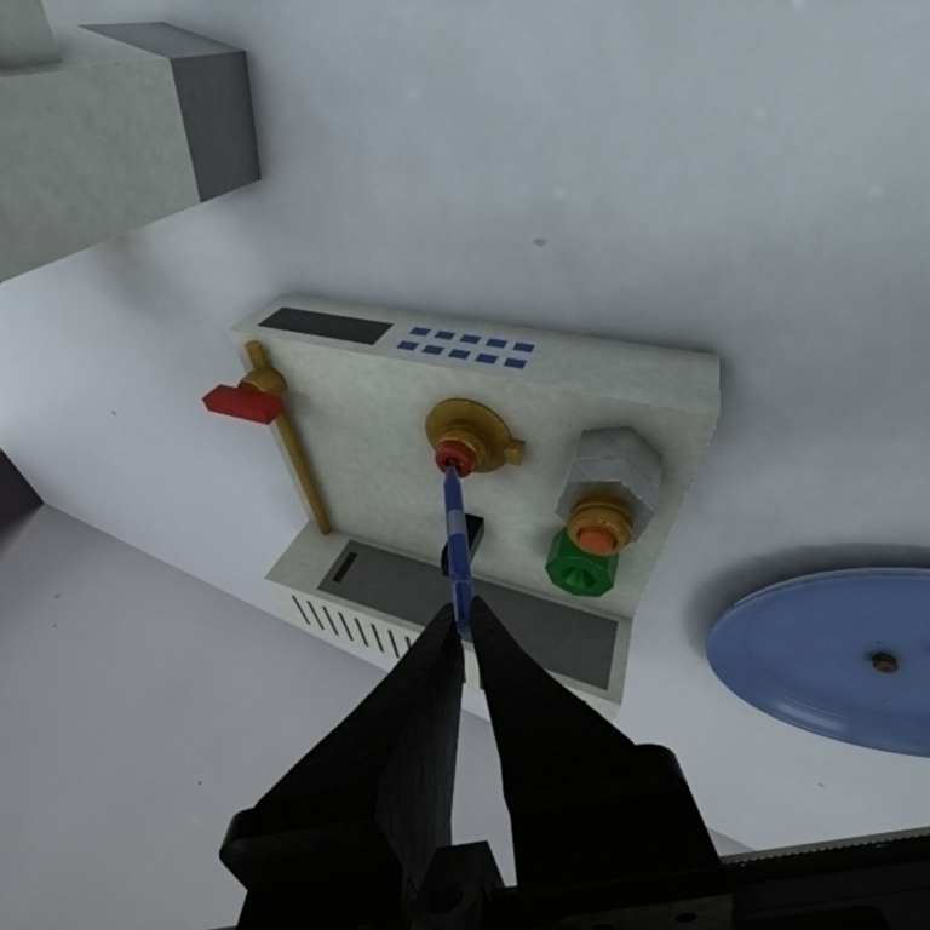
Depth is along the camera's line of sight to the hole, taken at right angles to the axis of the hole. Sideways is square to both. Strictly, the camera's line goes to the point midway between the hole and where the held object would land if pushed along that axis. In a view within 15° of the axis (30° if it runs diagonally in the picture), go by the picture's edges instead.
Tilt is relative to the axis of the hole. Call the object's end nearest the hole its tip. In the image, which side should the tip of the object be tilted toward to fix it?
Right
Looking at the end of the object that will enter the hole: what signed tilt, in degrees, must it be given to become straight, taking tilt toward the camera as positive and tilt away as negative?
12°
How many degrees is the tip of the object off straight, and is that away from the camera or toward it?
12°, away from the camera
